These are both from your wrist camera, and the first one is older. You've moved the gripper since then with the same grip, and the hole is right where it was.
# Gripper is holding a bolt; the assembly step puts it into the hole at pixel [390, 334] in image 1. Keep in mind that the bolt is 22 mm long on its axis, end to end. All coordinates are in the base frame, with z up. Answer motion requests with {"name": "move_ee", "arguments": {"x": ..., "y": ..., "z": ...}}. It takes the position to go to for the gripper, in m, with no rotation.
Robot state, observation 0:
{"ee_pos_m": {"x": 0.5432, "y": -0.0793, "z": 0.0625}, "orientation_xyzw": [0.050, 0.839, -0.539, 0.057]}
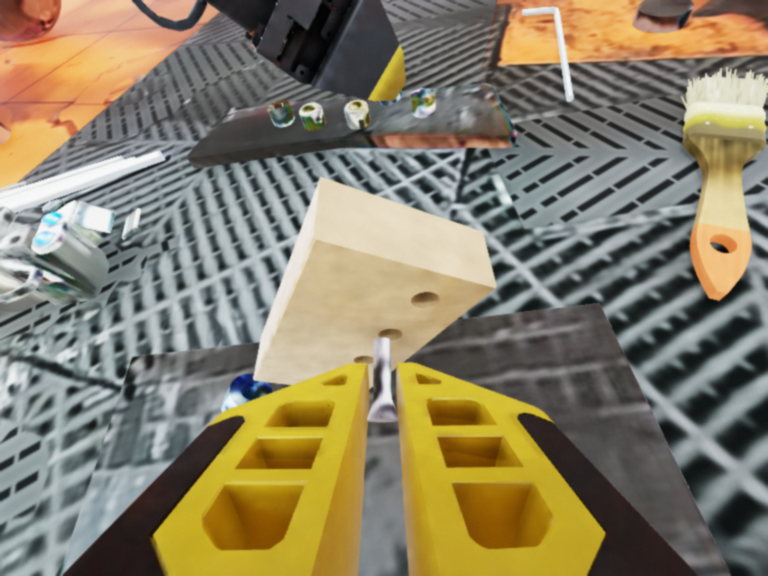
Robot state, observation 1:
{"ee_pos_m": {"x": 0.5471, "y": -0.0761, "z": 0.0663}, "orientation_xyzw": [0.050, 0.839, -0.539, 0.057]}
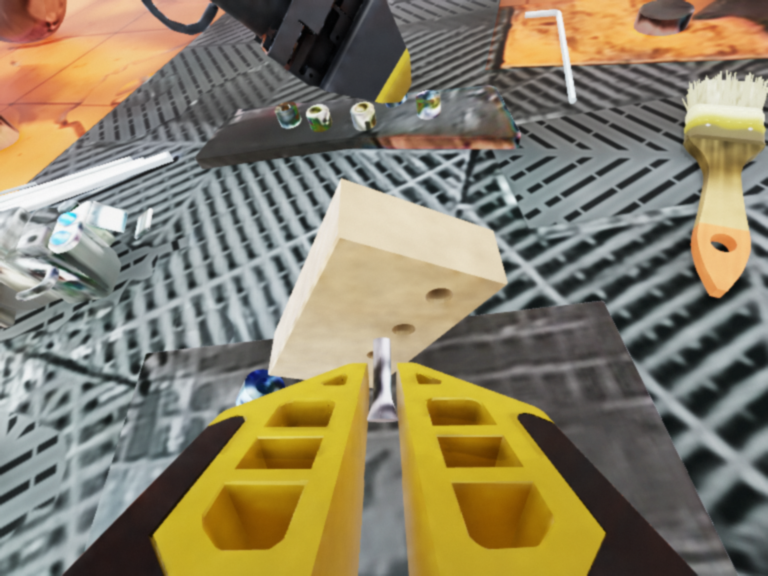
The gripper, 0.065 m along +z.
{"name": "move_ee", "arguments": {"x": 0.5471, "y": -0.0761, "z": 0.1313}}

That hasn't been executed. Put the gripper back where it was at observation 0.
{"name": "move_ee", "arguments": {"x": 0.5432, "y": -0.0793, "z": 0.0625}}

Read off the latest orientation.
[0.050, 0.839, -0.539, 0.057]
